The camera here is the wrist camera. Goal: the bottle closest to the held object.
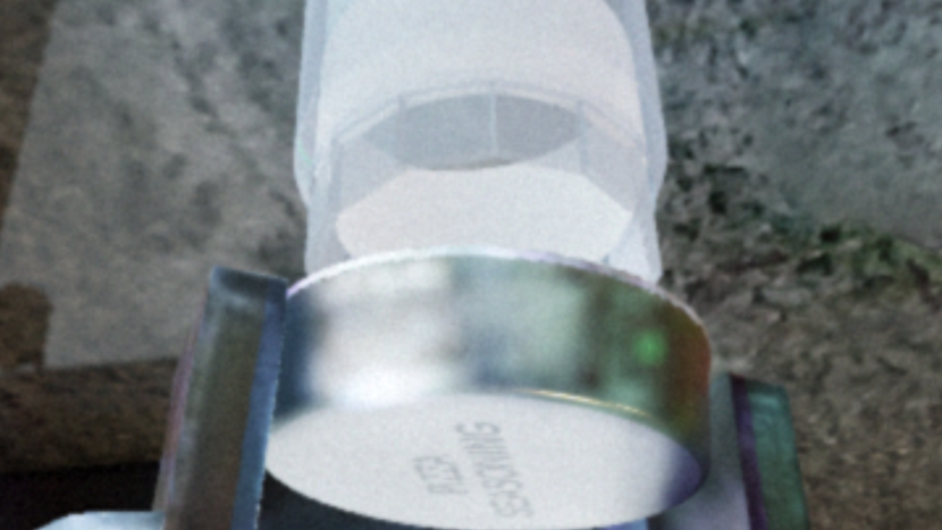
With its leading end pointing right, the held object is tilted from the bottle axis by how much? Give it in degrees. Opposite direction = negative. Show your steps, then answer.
Leading end at (488, 340)
10 mm back along its center line: (483, 434)
If it were straight, that would be at (491, 424)
The difference has a component of 8.2 px left
At about 10.17 px/mm, that's 8.2 / 10.17 = 0.8 mm
Its back end leans asin(0.8 / 10) = 5° that way, so its leading end points right
Final answer: +5
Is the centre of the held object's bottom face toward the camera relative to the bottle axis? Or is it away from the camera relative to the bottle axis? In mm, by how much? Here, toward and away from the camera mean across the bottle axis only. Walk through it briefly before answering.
Leading end at (488, 340), bottle at (484, 270)
Gap along the axis ≈ 10.9 mm
Pushed straight on, it lands at (485, 257)
Its miss has a component of 12.8 px toward the camera
Scale that way ≈ 5.8 px/mm
Offset = 12.8 / 5.8 = 2.2 mm
Final answer: toward, 2.2 mm
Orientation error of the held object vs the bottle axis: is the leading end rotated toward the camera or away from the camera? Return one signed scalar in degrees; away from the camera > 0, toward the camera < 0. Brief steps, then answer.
Leading end at (488, 340)
10 mm back along its center line: (483, 434)
If it were straight, that would be at (491, 424)
The difference has a component of 12.3 px away from the camera
At about 5.53 px/mm, that's 12.3 / 5.53 = 2.2 mm
Its back end leans asin(2.2 / 10) = 13° that way, so its leading end points toward the camera
Final answer: -13
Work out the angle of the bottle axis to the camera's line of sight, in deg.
52°
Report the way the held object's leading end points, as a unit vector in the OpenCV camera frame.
[0.06, -0.87, 0.50]
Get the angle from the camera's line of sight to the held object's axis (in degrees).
67°
